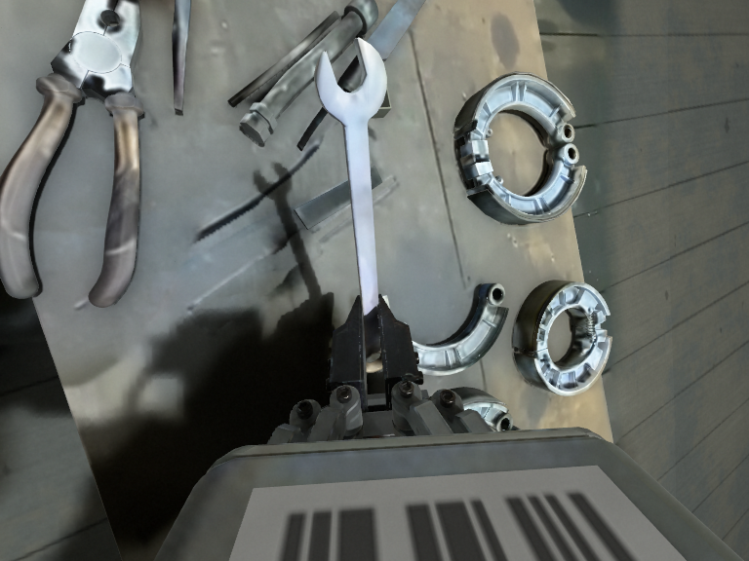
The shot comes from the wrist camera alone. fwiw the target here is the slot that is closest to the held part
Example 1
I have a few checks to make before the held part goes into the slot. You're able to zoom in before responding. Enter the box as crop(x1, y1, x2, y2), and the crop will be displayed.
crop(290, 280, 470, 460)
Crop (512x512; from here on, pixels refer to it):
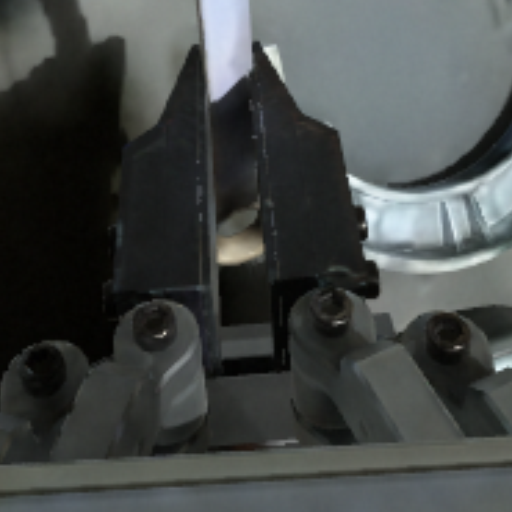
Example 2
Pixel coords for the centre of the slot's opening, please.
[248, 357]
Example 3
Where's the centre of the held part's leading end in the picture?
[239, 252]
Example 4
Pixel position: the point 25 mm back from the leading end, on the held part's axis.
[233, 159]
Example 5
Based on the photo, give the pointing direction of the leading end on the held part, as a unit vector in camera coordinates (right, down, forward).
[0.05, 0.84, 0.54]
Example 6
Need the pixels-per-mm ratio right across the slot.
4.8
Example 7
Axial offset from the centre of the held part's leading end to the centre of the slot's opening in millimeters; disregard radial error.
26.2 mm
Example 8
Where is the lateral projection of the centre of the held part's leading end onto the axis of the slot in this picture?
[240, 257]
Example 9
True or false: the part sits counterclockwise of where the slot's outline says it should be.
True.
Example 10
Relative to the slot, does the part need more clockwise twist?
Yes.
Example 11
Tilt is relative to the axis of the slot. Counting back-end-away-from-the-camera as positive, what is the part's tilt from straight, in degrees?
-9 degrees
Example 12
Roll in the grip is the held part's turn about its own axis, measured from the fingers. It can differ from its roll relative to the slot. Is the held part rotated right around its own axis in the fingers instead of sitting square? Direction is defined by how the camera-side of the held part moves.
Yes
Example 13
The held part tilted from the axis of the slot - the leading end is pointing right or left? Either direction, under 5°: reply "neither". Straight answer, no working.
neither
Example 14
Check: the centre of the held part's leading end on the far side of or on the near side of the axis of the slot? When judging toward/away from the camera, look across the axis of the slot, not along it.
Far side
